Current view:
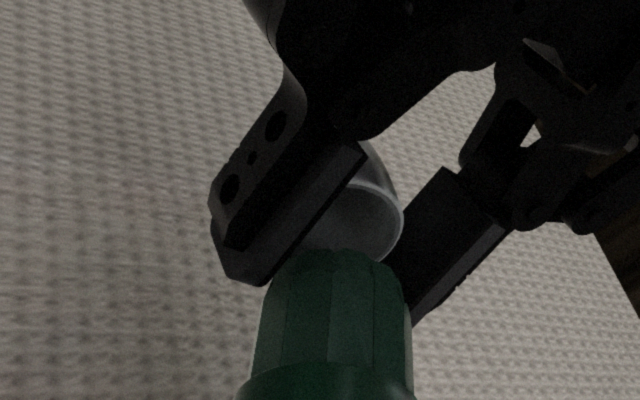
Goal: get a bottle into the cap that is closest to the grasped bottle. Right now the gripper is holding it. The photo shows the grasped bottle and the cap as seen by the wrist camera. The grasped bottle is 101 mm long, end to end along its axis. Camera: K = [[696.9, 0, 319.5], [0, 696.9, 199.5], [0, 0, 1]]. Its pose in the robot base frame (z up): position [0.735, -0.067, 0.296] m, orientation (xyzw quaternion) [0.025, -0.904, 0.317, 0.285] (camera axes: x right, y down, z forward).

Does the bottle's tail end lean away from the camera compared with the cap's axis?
No
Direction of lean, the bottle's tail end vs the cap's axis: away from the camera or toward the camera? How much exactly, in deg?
8.5 degrees toward
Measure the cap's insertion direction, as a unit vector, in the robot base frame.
[0.00, -0.99, -0.12]
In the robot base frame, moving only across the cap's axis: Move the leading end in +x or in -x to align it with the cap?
+x
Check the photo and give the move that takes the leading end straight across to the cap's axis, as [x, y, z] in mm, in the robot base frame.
[1.8, -0.3, 2.8]
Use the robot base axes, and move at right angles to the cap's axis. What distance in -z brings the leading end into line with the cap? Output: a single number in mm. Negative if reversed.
-2.8
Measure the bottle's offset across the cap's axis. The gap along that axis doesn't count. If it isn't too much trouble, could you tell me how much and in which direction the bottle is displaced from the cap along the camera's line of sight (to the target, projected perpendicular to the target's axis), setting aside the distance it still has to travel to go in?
3.3 mm away from the camera
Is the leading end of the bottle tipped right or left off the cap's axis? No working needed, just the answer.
Right
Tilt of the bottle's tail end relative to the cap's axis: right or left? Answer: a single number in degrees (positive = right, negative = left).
-14.1
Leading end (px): (336, 292)
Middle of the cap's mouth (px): (324, 238)
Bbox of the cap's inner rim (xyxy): [250, 187, 395, 283]
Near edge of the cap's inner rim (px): (311, 190)
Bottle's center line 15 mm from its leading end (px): (332, 347)
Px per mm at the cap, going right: 4.3
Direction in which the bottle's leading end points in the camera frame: [0.07, -0.67, 0.74]
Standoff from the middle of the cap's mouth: 13.1 mm
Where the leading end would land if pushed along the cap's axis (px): (324, 247)
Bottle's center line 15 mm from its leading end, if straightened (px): (351, 350)
